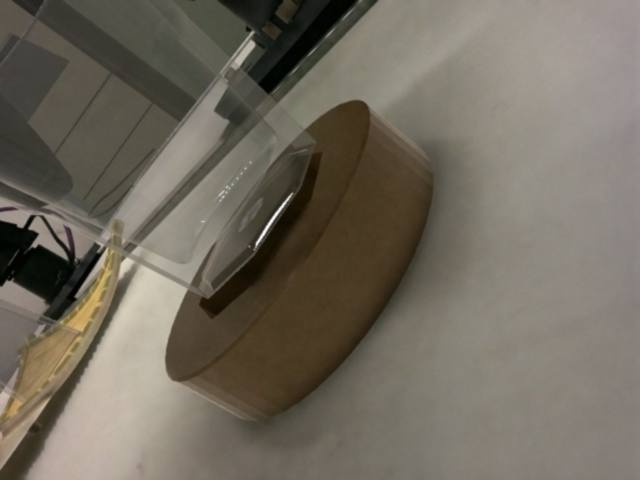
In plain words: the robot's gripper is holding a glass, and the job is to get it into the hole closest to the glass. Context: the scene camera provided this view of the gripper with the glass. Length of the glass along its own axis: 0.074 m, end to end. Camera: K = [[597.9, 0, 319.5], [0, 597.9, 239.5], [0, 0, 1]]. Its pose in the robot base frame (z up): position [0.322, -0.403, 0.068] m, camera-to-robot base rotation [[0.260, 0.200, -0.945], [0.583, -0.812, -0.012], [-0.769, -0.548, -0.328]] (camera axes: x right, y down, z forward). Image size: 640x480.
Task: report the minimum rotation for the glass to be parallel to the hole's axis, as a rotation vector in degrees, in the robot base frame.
[1, 2, 0]
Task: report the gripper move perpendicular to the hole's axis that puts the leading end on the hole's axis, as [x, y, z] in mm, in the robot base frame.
[-2.3, -2.5, 0.0]
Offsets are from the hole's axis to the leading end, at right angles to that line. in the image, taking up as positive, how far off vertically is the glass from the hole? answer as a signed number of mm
+2.4 mm
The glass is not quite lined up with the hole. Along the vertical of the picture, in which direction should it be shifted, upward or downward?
Downward
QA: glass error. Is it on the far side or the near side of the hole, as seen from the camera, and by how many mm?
Near side, 2.4 mm
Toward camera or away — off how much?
2.4 mm toward the camera.
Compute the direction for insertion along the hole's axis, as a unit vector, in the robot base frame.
[0.00, 0.00, -1.00]
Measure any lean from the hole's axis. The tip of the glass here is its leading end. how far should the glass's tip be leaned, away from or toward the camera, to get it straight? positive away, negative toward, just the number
+2°
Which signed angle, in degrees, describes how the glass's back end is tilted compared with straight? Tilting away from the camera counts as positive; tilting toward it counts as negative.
+2°
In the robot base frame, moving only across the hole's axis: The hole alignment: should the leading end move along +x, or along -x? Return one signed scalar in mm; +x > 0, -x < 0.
-2.3
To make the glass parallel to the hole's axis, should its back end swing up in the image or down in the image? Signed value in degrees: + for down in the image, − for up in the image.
1
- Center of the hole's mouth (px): (258, 231)
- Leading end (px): (255, 217)
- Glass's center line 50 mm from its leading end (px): (80, 92)
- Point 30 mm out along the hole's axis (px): (159, 163)
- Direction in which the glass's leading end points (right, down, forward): [0.77, 0.56, 0.30]
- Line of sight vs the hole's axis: 76°
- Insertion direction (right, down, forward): [0.77, 0.55, 0.33]
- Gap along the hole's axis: 3.3 mm
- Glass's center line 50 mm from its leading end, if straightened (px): (77, 94)
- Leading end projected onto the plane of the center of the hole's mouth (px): (265, 225)
